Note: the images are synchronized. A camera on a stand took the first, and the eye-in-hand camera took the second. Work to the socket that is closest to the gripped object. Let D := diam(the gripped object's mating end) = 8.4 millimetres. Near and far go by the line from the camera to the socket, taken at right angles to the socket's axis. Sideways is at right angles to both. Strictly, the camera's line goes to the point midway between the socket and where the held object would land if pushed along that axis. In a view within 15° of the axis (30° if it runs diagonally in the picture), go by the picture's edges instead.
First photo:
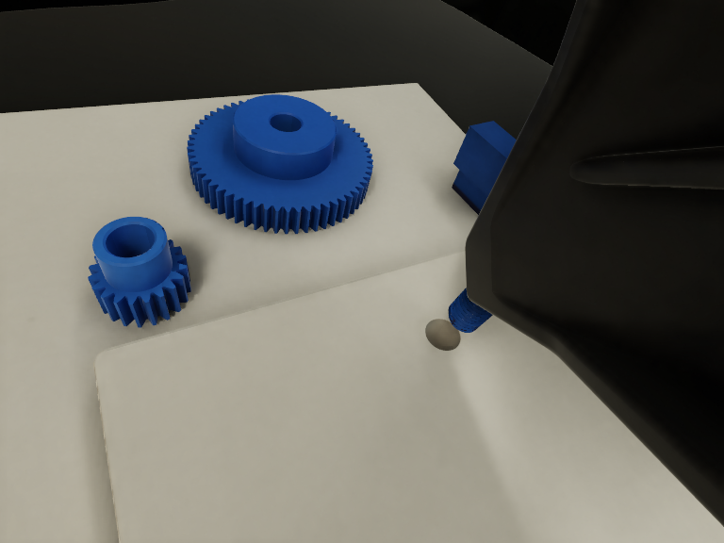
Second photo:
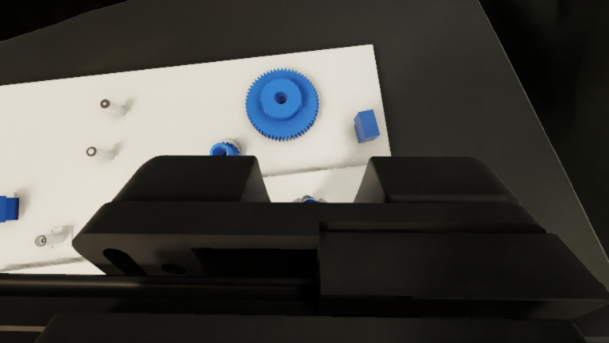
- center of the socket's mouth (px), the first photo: (443, 334)
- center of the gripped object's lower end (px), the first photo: (463, 316)
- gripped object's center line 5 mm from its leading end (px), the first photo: (472, 307)
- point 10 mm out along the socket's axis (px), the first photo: (457, 312)
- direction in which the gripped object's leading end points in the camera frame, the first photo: [-0.21, 0.48, 0.85]
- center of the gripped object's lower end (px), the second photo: (310, 201)
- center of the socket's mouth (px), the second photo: (307, 200)
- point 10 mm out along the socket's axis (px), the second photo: (307, 200)
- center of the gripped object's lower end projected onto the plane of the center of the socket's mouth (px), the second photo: (309, 201)
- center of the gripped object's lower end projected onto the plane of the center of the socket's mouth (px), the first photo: (451, 334)

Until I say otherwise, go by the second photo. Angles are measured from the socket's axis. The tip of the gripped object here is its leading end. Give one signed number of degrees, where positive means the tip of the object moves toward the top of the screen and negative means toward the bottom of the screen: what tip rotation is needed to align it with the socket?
-9

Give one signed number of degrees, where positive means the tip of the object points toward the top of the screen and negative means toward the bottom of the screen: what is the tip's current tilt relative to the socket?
9

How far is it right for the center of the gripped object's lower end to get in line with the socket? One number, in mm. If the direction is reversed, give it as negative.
-2

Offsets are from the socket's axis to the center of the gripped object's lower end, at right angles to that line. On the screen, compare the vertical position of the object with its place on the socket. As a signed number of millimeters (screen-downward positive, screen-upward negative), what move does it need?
-1 mm

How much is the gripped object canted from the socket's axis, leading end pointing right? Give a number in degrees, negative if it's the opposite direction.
2

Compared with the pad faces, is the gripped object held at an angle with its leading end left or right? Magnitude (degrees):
Unclear from this view: somewhere between 50° left and 24° right. A closer look or another angle would help.

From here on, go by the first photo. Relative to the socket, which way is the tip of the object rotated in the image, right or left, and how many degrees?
Left, 6 degrees

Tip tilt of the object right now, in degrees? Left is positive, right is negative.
+6°
